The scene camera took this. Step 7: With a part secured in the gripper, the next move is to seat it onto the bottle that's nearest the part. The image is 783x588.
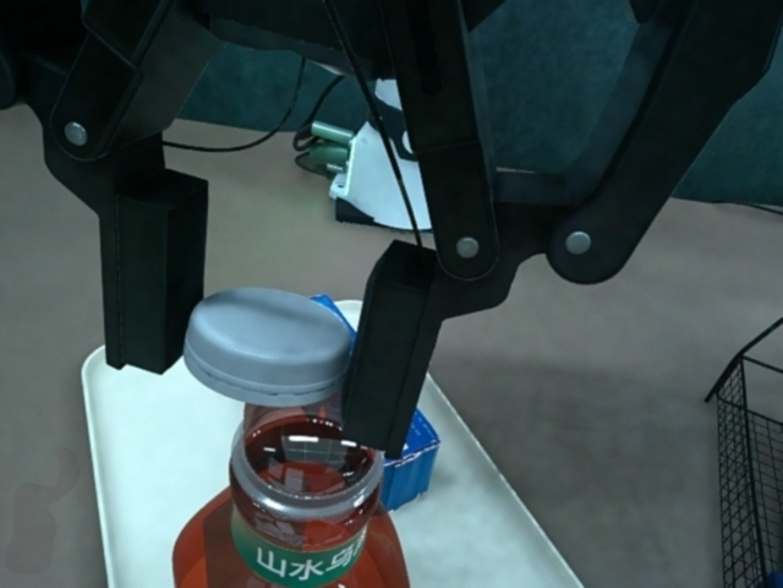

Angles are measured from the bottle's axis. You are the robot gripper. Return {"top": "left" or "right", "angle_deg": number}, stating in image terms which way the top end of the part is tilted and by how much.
{"top": "right", "angle_deg": 5.9}
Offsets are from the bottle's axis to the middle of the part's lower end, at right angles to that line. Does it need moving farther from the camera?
No.
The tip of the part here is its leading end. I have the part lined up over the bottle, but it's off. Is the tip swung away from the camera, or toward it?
Toward the camera.
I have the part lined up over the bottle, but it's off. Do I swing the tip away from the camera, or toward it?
Away from the camera.
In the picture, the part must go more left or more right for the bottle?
More right
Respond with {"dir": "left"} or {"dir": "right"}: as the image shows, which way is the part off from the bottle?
{"dir": "left"}
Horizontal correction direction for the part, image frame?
right
